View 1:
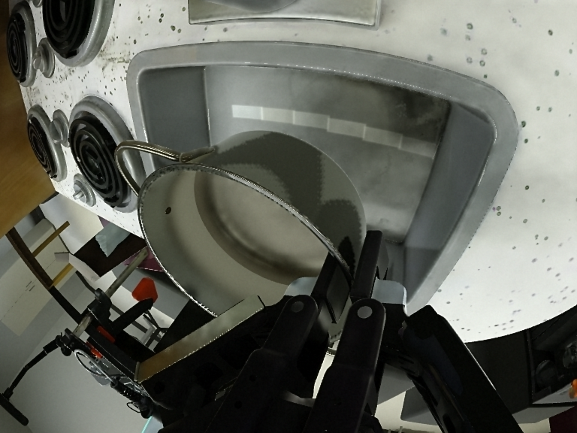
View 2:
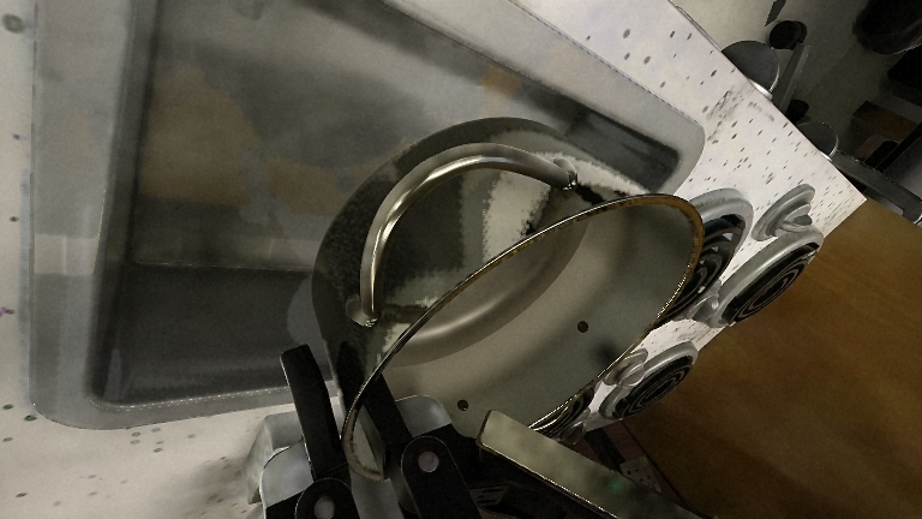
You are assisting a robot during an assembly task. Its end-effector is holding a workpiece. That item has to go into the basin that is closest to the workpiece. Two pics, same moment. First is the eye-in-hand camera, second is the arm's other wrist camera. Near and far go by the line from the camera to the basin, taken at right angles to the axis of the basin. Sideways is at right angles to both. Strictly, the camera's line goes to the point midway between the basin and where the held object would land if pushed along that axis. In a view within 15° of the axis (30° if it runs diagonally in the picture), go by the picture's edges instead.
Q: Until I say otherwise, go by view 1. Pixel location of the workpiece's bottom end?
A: (279, 210)
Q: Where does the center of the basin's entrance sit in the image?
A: (274, 194)
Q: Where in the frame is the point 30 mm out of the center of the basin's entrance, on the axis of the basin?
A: (252, 222)
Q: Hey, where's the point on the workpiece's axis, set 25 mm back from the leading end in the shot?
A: (262, 234)
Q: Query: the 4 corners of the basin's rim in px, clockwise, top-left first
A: (134, 69), (503, 119), (403, 311), (172, 233)
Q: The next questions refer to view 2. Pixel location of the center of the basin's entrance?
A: (446, 260)
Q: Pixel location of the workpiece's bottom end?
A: (451, 242)
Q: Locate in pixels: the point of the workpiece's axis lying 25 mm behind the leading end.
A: (482, 285)
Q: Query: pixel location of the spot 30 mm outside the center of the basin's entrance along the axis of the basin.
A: (480, 312)
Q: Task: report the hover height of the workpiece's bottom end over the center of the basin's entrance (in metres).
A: 0.0014
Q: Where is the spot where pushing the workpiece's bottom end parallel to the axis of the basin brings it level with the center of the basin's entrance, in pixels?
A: (450, 240)
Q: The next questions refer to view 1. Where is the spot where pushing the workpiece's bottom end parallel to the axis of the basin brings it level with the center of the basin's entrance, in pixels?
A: (280, 209)
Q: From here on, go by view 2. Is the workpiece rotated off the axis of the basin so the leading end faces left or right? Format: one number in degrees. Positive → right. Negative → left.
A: -1
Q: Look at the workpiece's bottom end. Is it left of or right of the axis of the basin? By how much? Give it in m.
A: 0.0061 m right
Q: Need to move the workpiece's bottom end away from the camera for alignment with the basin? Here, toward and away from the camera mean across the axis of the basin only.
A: yes
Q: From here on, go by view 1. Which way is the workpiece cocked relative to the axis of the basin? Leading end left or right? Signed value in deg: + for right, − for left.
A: 1
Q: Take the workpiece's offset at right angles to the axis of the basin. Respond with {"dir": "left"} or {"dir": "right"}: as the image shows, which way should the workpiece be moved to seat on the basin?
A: {"dir": "left"}
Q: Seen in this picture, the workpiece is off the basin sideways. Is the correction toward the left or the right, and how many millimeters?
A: Toward the left, 8.4 mm
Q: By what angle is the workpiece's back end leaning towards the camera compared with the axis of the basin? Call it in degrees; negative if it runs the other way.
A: -1
